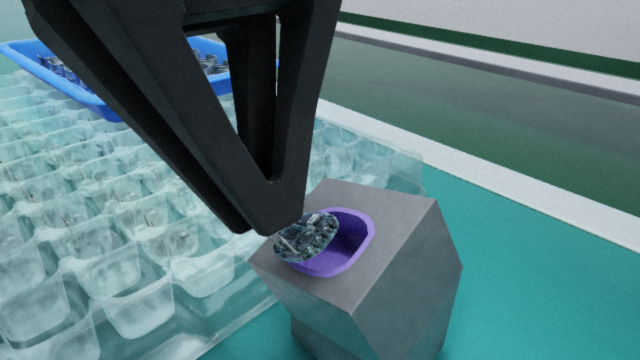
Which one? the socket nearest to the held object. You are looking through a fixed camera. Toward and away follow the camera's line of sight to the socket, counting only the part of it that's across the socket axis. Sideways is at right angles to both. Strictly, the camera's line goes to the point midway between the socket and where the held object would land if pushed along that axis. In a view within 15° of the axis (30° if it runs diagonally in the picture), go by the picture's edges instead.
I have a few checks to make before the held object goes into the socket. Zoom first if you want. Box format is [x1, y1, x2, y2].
[250, 190, 420, 360]
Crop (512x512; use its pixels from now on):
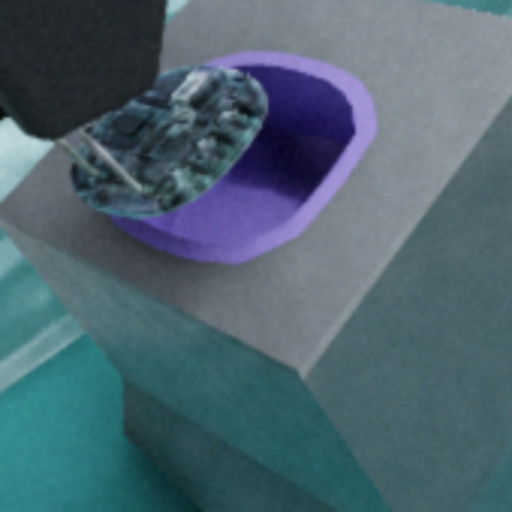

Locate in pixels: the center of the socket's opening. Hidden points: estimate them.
[234, 147]

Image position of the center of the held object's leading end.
[169, 140]

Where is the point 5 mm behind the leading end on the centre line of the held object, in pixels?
[145, 107]

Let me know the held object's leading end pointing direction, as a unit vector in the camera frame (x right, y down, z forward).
[0.50, 0.75, 0.43]

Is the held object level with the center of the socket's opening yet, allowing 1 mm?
no

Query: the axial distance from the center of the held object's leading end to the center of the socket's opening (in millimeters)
8.1

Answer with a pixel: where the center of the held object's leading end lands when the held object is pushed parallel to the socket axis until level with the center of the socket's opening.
[201, 189]

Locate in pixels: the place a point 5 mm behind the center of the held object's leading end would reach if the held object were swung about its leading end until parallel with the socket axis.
[148, 108]

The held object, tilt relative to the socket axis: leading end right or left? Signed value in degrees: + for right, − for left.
2

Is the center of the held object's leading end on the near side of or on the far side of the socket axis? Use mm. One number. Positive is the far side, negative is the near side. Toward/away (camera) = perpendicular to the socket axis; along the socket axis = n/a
-3.0

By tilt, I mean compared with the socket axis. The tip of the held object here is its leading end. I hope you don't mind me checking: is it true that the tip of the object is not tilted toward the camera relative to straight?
No

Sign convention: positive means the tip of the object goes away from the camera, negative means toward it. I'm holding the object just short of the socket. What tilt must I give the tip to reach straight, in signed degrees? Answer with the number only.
6

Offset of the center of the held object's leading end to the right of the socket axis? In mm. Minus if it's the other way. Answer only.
-5.6

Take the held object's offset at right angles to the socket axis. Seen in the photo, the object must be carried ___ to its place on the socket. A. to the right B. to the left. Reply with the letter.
A
